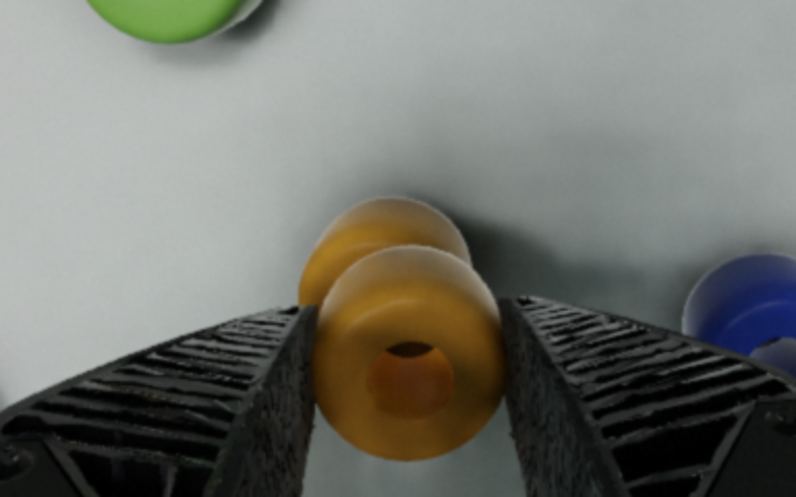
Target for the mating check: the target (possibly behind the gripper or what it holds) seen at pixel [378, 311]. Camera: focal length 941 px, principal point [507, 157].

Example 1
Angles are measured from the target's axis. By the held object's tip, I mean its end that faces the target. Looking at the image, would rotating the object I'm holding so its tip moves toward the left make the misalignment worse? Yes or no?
Yes
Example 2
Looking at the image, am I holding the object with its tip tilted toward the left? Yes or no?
Yes
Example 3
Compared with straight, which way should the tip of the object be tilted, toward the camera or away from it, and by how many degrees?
Toward the camera, 5°
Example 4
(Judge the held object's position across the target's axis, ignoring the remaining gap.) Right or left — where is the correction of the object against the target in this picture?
Left
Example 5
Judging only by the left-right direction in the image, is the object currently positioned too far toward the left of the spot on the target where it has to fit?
No
